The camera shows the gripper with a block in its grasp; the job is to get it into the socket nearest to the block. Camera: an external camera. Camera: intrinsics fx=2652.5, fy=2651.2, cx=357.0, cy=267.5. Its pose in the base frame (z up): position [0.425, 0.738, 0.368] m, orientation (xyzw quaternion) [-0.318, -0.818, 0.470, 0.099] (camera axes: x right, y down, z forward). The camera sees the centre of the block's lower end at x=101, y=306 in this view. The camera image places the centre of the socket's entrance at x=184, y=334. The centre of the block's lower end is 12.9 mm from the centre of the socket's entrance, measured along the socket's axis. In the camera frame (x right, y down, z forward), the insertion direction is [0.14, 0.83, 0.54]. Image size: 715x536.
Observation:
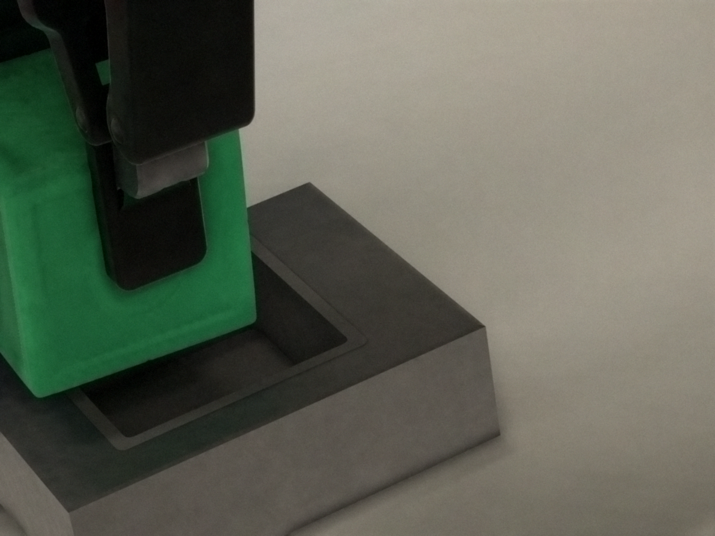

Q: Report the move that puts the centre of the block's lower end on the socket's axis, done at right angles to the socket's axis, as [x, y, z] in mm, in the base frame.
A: [-15.7, 6.9, 0.0]
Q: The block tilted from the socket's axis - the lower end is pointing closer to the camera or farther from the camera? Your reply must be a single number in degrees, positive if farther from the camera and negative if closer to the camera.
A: 1
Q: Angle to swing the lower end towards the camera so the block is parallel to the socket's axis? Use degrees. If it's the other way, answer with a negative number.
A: 1
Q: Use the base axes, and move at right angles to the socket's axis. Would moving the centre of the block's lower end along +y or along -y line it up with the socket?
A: +y
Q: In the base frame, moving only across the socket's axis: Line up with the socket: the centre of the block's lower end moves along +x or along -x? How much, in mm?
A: 15.7 mm -x
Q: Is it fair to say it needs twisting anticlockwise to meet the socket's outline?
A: Yes
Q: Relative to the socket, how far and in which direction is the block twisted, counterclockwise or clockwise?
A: It's twisted 2° clockwise.
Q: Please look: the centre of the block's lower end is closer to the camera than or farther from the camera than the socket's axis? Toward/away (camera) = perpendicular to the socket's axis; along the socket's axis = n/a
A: Closer
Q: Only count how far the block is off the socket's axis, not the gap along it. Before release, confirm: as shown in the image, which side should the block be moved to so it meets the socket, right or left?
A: Right
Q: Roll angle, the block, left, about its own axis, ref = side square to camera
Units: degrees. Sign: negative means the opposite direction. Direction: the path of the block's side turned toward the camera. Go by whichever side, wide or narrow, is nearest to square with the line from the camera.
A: -19
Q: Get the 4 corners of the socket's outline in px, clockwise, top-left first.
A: x=24, y=327, x=237, y=238, x=351, y=340, x=126, y=439
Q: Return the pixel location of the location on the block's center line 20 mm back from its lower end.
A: x=91, y=232
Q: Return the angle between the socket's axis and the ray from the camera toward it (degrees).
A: 57
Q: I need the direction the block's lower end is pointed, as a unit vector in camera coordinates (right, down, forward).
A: [0.07, 0.84, 0.54]
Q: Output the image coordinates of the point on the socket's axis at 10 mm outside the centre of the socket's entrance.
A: x=177, y=298
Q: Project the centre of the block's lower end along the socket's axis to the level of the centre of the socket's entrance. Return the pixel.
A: x=112, y=352
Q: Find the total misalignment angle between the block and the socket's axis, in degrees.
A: 4
